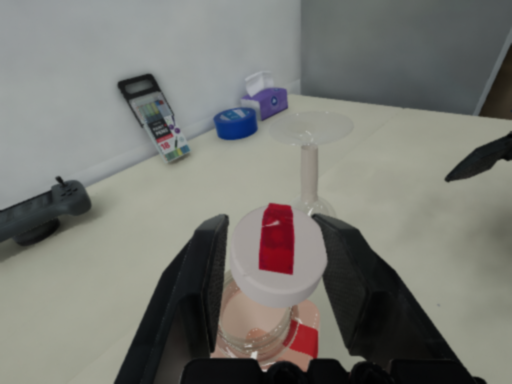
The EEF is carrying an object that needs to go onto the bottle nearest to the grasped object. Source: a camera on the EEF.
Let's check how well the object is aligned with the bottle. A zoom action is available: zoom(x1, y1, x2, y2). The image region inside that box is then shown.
zoom(140, 124, 400, 384)
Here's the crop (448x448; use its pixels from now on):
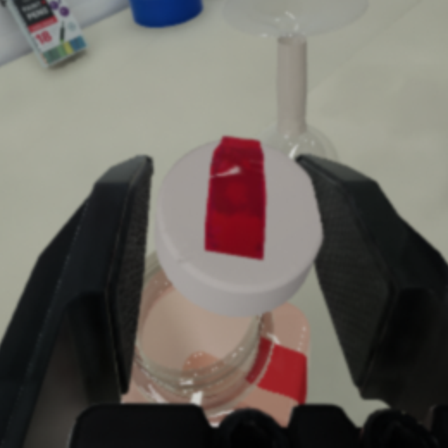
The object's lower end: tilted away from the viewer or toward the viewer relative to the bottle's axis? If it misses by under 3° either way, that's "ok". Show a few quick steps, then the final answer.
Lower end at (234, 230)
10 mm back along its center line: (238, 212)
If it were straight, that would be at (231, 205)
The difference has a component of 8.0 px toward the viewer
At about 3.4 px/mm, that's 8.0 / 3.4 = 2.4 mm
Its rear end leans asin(2.4 / 10) = 14° that way, so its lower end points away from the viewer
So: Away
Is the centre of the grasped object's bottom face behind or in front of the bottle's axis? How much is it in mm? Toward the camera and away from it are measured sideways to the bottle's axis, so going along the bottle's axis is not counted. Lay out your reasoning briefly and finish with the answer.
Lower end at (234, 230), bottle at (189, 297)
Gap along the axis ≈ 10.2 mm
Pushed straight on, it lands at (237, 254)
Its miss has a component of 31.1 px away from the viewer
Scale that way ≈ 3.56 px/mm
Offset = 31.1 / 3.56 = 8.7 mm
So: Behind, 8.7 mm
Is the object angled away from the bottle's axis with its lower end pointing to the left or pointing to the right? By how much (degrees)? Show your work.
Lower end at (234, 230)
10 mm back along its center line: (238, 212)
If it were straight, that would be at (231, 205)
The difference has a component of 5.4 px to the right
At about 4.23 px/mm, that's 5.4 / 4.23 = 1.3 mm
Its rear end leans asin(1.3 / 10) = 7° that way, so its lower end points to the left
So: Left, 7°
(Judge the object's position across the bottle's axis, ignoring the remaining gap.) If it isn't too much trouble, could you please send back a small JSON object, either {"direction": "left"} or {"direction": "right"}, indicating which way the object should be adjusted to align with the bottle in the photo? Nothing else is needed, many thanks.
{"direction": "left"}
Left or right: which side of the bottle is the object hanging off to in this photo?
right
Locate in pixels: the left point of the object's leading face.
(155, 244)
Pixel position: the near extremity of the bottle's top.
(200, 375)
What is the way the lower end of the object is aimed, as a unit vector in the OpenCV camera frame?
[-0.03, 0.64, 0.76]
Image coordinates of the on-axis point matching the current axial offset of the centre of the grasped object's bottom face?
(182, 274)
